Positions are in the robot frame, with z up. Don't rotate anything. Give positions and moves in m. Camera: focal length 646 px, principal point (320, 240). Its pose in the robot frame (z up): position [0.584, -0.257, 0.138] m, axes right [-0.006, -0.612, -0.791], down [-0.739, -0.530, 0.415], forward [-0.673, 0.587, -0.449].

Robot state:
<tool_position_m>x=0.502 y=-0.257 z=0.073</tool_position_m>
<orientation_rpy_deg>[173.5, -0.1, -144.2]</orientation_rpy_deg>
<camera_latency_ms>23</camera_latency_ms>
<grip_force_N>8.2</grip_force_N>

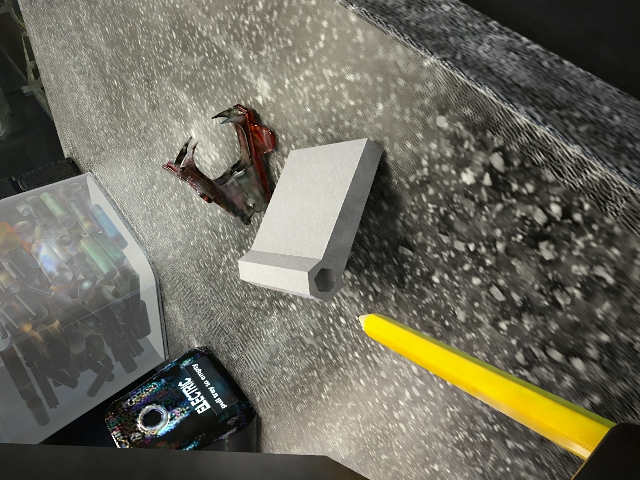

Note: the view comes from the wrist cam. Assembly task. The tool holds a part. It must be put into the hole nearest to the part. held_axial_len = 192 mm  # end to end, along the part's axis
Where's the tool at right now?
x=0.502 y=-0.257 z=0.073
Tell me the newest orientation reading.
[173.5, -0.1, -144.2]
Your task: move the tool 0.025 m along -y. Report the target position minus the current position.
x=0.000 y=-0.025 z=0.000
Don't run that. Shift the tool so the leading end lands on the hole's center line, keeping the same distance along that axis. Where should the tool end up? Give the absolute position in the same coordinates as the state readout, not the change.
x=0.508 y=-0.253 z=0.067
